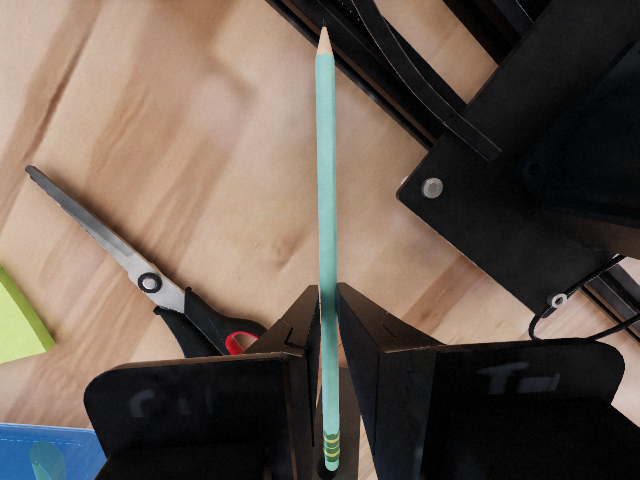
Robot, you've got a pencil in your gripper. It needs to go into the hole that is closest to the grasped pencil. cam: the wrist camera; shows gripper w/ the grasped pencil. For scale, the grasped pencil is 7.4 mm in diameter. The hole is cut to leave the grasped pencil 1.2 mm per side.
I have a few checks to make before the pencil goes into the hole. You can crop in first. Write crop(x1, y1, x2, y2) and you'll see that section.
crop(280, 380, 380, 480)
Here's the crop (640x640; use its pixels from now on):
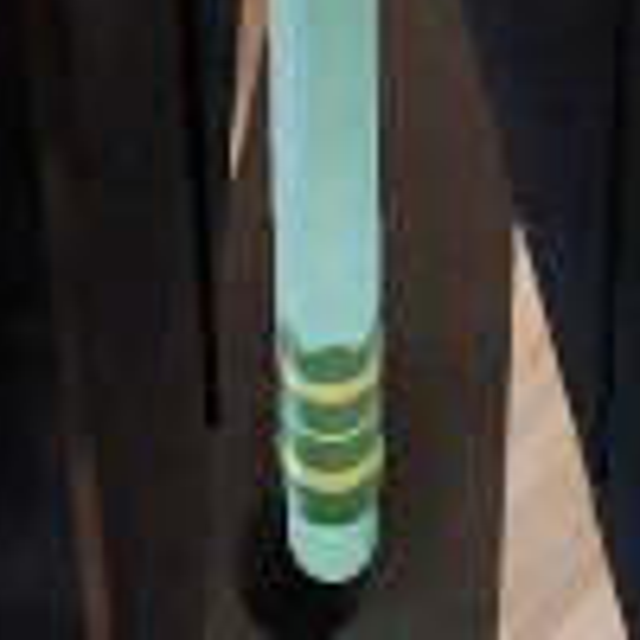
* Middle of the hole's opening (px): [300, 563]
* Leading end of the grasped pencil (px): [332, 545]
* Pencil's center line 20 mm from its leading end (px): [327, 296]
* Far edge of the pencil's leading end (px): [332, 501]
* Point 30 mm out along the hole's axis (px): [303, 265]
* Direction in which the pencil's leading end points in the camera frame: [0.02, 0.99, 0.12]
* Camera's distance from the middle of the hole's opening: 15.9 cm
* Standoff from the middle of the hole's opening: 2.8 mm
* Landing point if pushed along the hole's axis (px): [331, 570]
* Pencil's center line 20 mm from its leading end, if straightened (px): [336, 348]
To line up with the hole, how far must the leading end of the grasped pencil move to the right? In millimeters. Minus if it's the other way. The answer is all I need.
-2.3
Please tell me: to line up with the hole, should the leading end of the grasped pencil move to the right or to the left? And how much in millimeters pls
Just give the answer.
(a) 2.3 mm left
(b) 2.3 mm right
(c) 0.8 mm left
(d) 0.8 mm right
a
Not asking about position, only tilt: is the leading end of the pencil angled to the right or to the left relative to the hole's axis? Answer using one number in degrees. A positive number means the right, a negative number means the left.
2
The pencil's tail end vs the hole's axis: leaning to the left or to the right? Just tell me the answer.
Left
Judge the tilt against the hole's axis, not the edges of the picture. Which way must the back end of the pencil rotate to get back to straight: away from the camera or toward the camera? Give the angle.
Toward the camera, 11°
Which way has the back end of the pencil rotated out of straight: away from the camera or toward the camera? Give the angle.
Away from the camera, 11°
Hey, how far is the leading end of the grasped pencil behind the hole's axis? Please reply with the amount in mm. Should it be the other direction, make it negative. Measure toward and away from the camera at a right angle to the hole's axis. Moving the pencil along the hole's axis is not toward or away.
-0.3
